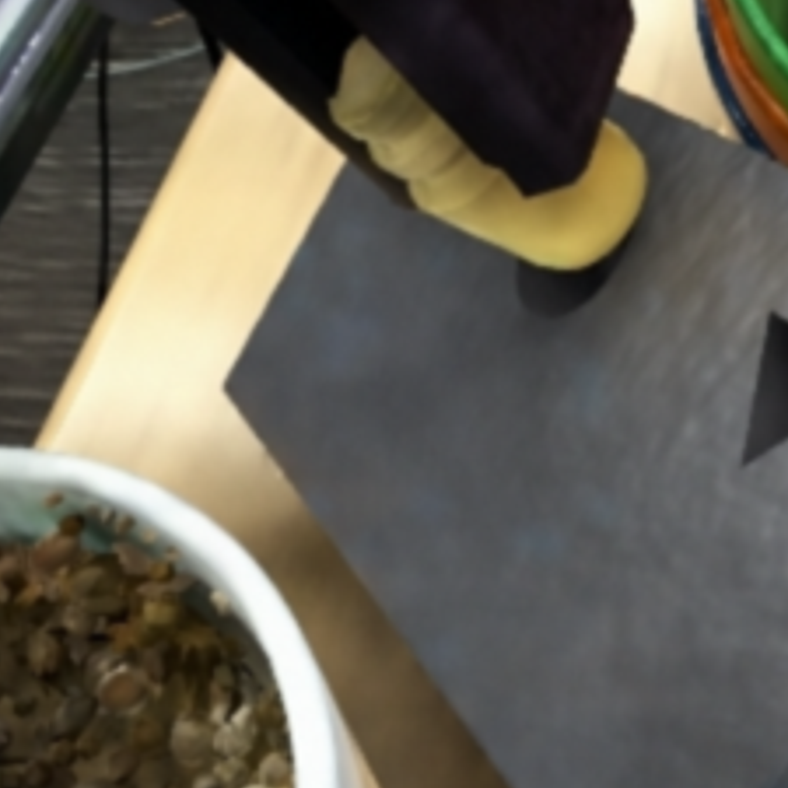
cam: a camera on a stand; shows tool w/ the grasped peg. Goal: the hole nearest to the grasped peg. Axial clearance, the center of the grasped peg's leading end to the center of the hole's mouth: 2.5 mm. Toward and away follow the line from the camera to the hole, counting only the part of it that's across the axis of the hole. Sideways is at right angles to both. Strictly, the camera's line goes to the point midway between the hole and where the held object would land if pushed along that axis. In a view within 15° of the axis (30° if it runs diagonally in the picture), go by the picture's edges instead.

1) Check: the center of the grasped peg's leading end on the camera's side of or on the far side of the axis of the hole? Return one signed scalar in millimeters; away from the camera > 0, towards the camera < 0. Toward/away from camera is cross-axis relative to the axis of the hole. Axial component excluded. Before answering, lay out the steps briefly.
Leading end at [598, 207], hole at [574, 238]
Gap along the axis ≈ 2.5 mm
Pushed straight in, it lands at [615, 218]
Its miss has a component of 24.6 px towards the camera
Scale that way ≈ 6.18 px/mm
Offset = 24.6 / 6.18 = 4.0 mm
Answer: -4.0
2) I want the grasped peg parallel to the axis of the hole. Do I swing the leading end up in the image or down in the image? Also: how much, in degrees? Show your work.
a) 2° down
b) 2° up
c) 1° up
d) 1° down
Leading end at [598, 207]
20 mm back along its center line: [441, 119]
If it were straight, that would be at [441, 110]
The difference has a component of 8.1 px down in the image
At about 11.87 px/mm, that's 8.1 / 11.87 = 0.7 mm
Its rear end leans asin(0.7 / 20) = 2° that way, so its leading end points up in the image
Answer: a
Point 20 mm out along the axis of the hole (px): [422, 149]
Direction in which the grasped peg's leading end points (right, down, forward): [0.72, 0.23, 0.65]
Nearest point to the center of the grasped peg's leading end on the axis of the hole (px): [557, 228]
